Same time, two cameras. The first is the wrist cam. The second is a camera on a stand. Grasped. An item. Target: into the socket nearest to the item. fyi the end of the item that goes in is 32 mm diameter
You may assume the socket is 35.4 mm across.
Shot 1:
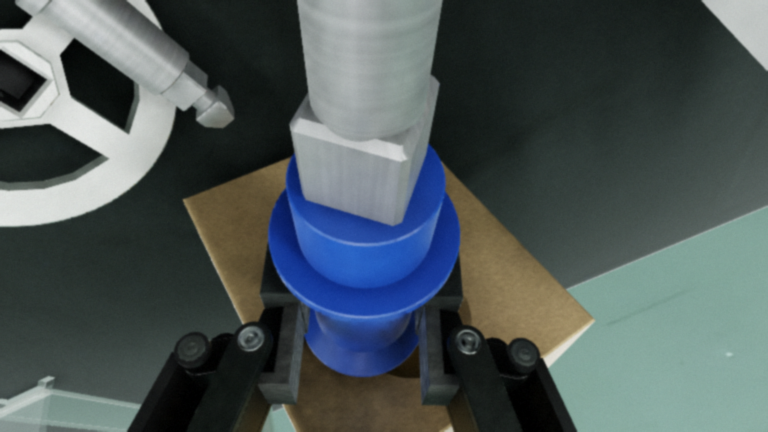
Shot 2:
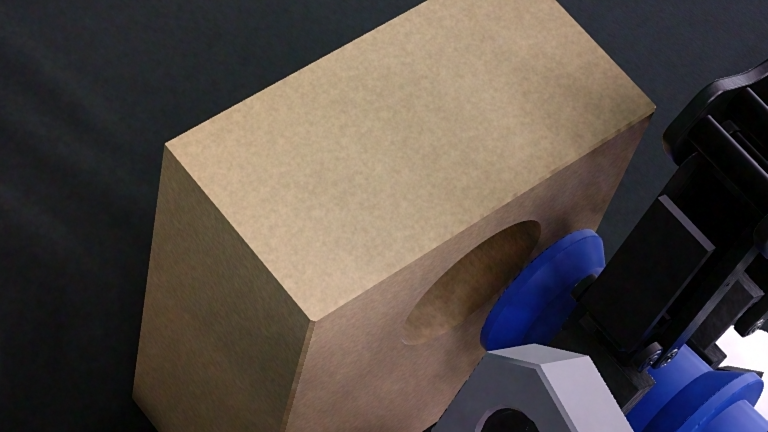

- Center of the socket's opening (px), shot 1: [408, 314]
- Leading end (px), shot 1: [363, 314]
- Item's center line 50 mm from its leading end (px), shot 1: [365, 210]
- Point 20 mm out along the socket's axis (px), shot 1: [416, 279]
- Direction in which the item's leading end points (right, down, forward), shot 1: [-0.05, 0.53, 0.85]
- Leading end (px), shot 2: [537, 289]
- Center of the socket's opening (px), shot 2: [471, 283]
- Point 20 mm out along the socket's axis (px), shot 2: [537, 358]
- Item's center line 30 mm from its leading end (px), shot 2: [645, 391]
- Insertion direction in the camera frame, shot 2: [-0.62, -0.71, 0.33]
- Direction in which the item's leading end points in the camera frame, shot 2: [-0.67, -0.65, 0.37]
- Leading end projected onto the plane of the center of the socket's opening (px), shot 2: [514, 263]
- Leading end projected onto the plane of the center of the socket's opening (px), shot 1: [363, 325]

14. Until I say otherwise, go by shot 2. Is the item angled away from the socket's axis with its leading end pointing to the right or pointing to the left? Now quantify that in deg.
Left, 4.7 degrees

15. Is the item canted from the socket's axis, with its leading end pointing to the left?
Yes

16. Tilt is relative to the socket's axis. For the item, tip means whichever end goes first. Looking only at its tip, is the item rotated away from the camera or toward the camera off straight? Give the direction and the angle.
Away from the camera, 2.3°

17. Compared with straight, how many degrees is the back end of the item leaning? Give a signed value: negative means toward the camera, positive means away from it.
-2.3°

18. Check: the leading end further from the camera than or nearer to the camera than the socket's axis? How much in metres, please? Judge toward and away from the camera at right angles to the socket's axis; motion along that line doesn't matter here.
Further, 0.0095 m

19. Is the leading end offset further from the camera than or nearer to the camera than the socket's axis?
Further

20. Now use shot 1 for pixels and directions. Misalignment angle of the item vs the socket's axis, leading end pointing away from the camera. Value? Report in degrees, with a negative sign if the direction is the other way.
+5.2
